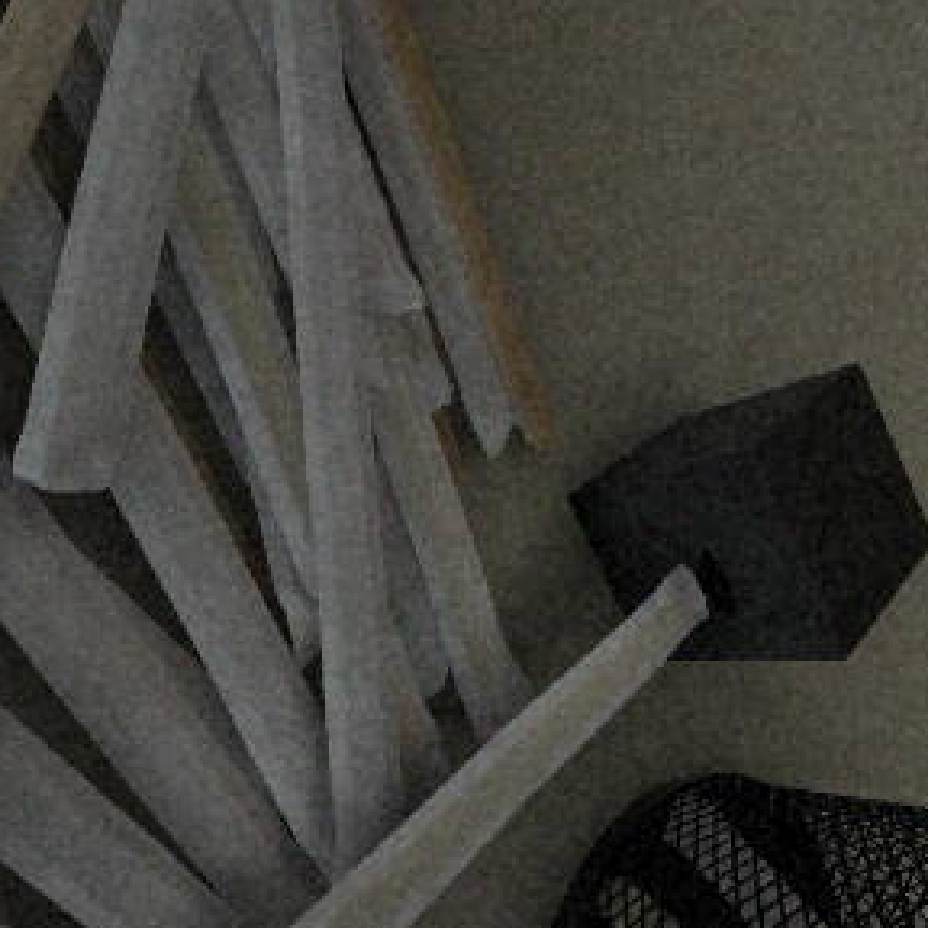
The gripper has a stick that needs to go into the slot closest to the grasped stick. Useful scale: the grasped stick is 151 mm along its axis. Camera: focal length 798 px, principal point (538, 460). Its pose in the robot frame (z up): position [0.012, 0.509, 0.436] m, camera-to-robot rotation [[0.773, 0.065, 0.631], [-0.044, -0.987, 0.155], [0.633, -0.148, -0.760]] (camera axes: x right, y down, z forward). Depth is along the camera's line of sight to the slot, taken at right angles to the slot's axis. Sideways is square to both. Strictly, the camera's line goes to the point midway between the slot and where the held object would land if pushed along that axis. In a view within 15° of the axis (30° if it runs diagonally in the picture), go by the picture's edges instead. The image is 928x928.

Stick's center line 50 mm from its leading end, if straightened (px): (489, 784)
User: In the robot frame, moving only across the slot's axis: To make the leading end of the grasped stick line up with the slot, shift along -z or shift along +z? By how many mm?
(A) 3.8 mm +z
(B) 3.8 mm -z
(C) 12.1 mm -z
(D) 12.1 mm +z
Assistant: A
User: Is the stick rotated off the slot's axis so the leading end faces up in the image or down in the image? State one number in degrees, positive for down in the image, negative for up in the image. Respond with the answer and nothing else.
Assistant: 0
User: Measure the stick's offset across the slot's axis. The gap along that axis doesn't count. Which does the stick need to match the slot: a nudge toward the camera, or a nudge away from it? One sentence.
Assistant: It needs a nudge toward the camera.
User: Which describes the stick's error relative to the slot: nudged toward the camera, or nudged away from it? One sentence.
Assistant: It's nudged away from the camera.
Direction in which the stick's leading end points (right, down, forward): [0.66, -0.41, 0.63]
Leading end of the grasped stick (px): (696, 587)
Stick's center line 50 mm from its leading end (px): (491, 786)
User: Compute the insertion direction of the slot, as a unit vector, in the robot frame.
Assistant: [0.88, 0.47, 0.00]
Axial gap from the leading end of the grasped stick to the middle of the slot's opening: 1.0 mm
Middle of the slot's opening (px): (717, 583)
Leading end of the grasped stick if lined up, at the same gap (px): (714, 586)
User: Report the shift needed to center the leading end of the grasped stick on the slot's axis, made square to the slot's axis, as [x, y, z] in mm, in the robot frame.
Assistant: [-0.1, 0.1, 3.8]
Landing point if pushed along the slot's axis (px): (699, 584)
